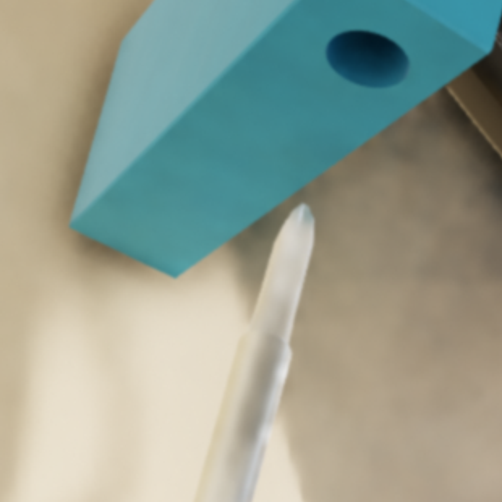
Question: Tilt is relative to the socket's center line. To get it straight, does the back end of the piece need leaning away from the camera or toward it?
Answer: Away from the camera
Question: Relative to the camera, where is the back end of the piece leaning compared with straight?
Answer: Toward the camera
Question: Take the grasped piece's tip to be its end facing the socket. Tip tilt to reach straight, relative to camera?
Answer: 8° toward the camera.
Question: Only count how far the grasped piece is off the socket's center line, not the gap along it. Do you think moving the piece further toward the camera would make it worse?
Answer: No
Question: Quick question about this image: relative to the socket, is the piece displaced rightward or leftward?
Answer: It's displaced leftward.
